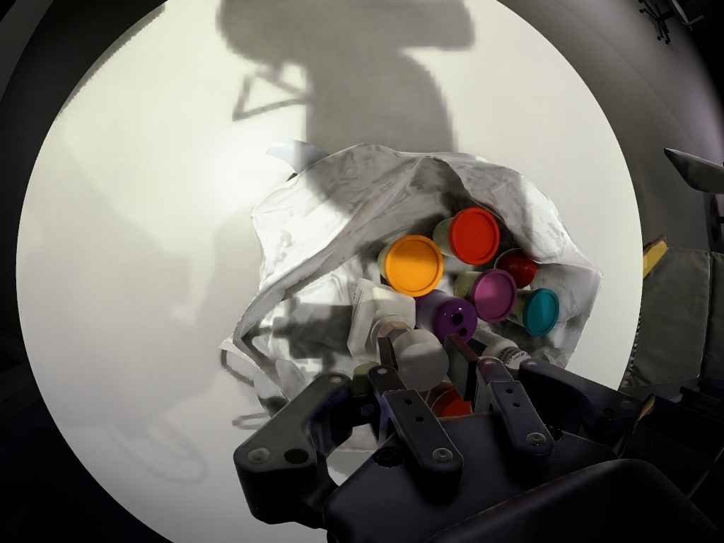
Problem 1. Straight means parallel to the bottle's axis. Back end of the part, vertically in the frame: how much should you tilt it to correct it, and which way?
5°, up

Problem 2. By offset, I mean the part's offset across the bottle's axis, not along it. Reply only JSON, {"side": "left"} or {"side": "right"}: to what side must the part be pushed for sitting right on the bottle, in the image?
{"side": "left"}

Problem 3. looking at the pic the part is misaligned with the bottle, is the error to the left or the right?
to the right

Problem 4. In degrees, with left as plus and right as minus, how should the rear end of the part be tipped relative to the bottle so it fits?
-10°

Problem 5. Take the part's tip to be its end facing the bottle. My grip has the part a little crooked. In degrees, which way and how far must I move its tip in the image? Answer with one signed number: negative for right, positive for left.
10°
